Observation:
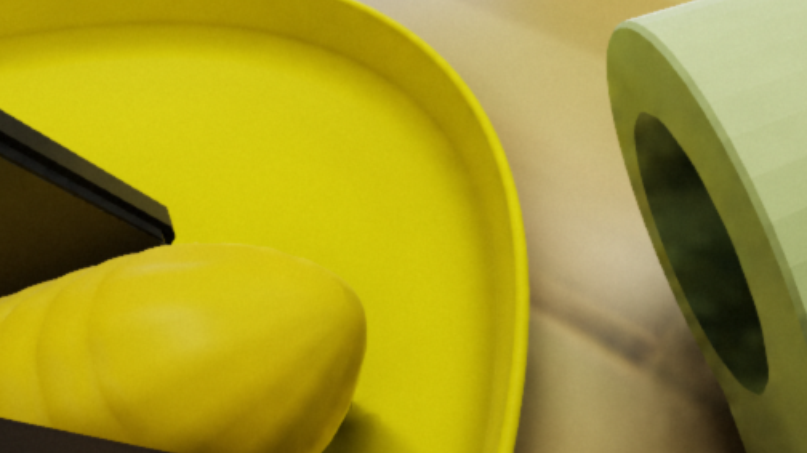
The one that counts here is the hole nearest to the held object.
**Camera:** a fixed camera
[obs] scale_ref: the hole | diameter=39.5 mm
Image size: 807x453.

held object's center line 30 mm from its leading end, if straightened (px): (91, 399)
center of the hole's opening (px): (692, 252)

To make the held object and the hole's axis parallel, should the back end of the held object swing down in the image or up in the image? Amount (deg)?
up, 7°

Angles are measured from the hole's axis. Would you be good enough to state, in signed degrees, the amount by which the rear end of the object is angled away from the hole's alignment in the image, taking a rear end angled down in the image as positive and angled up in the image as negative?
+7°
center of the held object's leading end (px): (351, 298)
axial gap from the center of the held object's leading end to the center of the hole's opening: 43.8 mm

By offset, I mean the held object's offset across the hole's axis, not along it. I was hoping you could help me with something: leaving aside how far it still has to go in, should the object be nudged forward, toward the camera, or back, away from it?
forward
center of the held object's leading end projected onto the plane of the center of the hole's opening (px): (641, 186)

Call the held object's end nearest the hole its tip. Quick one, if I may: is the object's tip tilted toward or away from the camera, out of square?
Toward

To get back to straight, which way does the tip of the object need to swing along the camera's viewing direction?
Away from the camera
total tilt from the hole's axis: 10°
